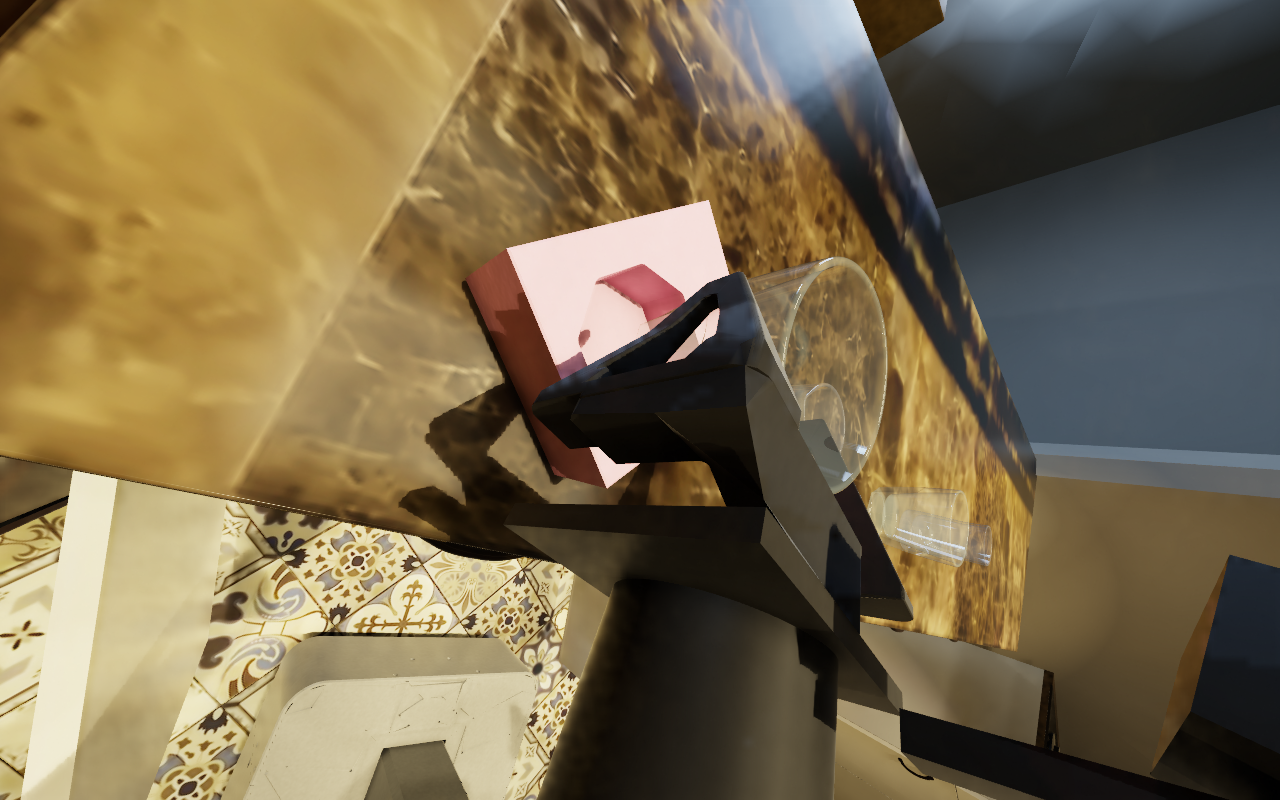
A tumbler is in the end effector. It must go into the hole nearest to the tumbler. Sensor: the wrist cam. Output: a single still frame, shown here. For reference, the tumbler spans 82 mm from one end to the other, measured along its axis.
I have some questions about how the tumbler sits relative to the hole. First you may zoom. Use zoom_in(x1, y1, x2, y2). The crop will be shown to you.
zoom_in(520, 160, 1000, 640)
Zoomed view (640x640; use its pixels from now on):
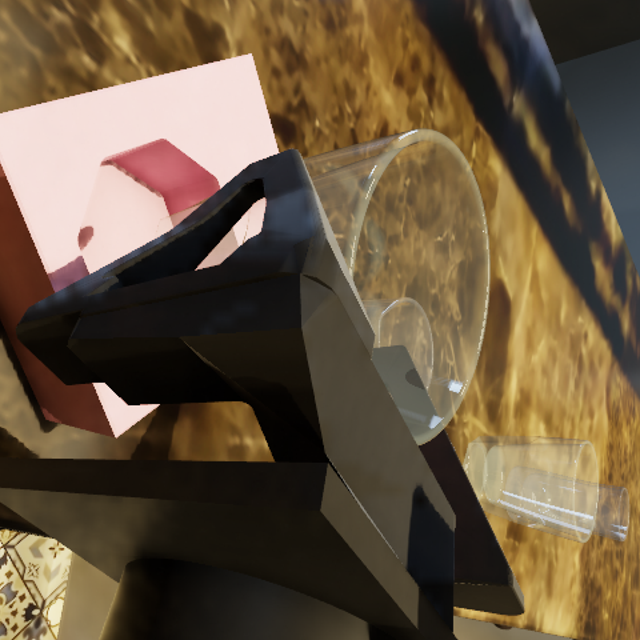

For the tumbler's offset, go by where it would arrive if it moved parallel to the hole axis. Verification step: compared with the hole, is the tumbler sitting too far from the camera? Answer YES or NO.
YES

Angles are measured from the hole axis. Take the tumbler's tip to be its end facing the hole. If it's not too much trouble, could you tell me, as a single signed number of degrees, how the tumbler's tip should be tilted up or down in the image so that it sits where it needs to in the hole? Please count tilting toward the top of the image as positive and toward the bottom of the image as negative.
-4°

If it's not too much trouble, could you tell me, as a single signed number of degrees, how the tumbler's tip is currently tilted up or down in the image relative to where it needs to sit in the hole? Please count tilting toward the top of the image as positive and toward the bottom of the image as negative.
+4°

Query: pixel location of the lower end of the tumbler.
(203, 285)

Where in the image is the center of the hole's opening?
(168, 245)

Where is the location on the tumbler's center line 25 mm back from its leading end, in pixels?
(257, 286)

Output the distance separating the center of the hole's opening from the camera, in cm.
19.4 cm

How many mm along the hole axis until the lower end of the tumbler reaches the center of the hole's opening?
3 mm

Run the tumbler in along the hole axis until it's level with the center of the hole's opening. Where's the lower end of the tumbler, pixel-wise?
(198, 285)

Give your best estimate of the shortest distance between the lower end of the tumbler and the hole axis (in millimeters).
20
